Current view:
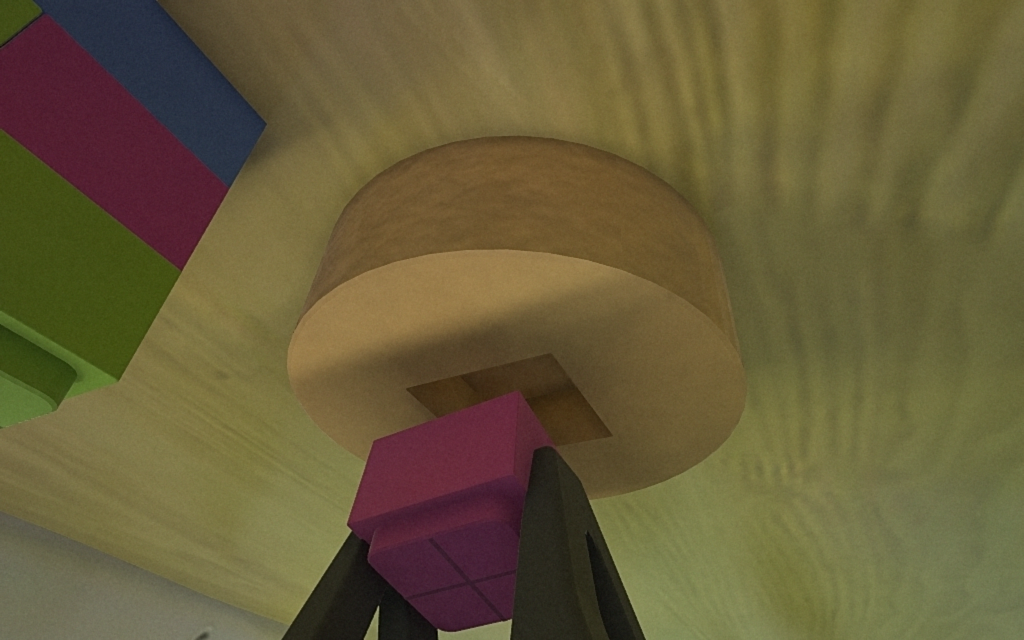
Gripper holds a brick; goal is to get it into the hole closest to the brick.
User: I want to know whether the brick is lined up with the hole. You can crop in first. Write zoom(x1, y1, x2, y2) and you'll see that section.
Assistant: zoom(230, 120, 750, 640)
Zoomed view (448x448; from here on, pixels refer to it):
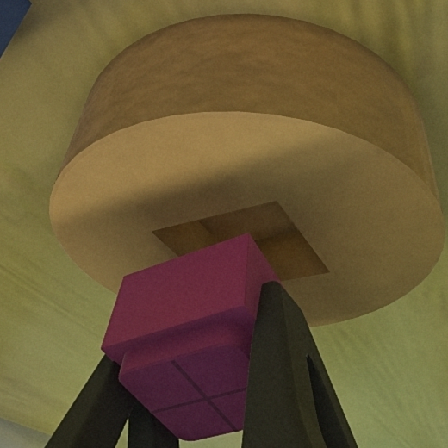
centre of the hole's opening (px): [243, 252]
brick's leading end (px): [217, 301]
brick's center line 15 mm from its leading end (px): [211, 357]
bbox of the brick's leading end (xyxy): [122, 232, 308, 357]
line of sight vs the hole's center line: 59 degrees
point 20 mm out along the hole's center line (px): [237, 331]
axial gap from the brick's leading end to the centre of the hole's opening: 12 mm
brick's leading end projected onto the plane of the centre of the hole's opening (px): [223, 255]

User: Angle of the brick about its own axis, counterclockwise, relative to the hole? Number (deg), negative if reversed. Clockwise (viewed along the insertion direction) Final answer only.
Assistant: 0

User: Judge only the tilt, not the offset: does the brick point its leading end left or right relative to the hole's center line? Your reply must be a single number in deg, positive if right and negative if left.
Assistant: 0

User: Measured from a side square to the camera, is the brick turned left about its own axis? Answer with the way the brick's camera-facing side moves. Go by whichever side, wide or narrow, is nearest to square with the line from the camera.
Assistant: yes

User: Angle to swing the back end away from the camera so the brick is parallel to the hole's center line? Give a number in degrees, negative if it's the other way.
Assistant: 15

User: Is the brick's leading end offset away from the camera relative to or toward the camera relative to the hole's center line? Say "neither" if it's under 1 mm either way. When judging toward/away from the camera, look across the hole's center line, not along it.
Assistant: away
